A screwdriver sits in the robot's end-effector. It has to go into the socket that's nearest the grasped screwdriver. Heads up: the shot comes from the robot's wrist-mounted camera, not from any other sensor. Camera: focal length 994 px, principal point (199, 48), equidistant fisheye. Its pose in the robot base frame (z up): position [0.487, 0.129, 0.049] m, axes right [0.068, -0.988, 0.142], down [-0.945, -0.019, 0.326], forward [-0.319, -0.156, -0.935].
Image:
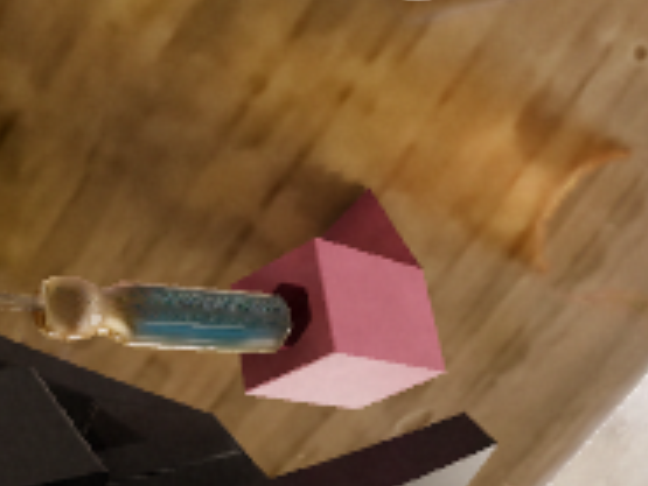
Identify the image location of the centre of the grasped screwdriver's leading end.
(280, 323)
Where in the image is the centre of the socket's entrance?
(285, 315)
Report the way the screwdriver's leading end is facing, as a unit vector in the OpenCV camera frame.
[0.85, 0.20, 0.49]
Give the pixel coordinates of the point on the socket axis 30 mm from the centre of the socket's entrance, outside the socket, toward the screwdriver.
(180, 291)
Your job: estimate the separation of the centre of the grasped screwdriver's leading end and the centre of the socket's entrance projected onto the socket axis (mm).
1.5
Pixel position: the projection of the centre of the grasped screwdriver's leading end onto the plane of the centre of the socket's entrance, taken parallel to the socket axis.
(285, 324)
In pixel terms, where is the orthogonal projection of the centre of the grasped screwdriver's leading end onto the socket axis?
(280, 314)
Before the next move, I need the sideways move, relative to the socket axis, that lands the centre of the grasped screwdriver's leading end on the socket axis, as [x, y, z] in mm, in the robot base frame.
[1.6, -0.3, -1.4]
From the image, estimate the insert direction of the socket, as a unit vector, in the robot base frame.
[-0.44, -0.84, -0.32]
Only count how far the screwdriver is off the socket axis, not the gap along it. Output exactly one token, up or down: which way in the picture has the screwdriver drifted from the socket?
down
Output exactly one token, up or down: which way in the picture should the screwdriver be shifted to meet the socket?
up
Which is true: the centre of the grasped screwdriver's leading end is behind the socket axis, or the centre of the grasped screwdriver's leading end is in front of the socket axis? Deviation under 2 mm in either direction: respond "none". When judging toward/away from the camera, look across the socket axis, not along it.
none
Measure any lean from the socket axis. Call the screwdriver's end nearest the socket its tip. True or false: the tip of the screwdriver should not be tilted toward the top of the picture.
True
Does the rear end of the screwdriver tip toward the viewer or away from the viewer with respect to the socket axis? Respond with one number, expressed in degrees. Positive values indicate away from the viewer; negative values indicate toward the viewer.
7
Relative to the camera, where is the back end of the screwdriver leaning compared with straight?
Away from the camera
